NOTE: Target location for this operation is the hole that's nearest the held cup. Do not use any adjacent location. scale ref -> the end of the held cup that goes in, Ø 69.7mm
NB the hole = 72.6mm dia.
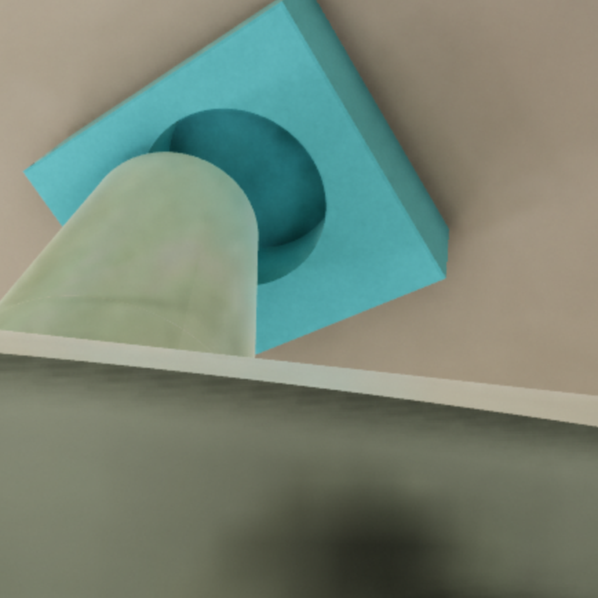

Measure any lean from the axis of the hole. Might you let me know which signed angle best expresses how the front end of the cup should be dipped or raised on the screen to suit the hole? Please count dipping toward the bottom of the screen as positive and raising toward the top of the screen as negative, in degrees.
+2°

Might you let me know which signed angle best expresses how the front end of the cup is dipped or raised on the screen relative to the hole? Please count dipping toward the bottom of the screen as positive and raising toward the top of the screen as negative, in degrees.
-2°

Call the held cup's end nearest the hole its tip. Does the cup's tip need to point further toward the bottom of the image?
Yes

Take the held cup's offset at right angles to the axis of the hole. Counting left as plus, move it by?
-18.9 mm

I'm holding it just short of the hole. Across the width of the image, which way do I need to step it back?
To the right.

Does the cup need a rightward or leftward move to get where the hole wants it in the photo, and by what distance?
Rightward, 18.9 mm

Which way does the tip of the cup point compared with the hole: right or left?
Left

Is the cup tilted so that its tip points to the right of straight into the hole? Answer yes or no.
no

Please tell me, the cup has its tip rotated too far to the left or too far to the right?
Too far to the left.

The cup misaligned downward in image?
Yes
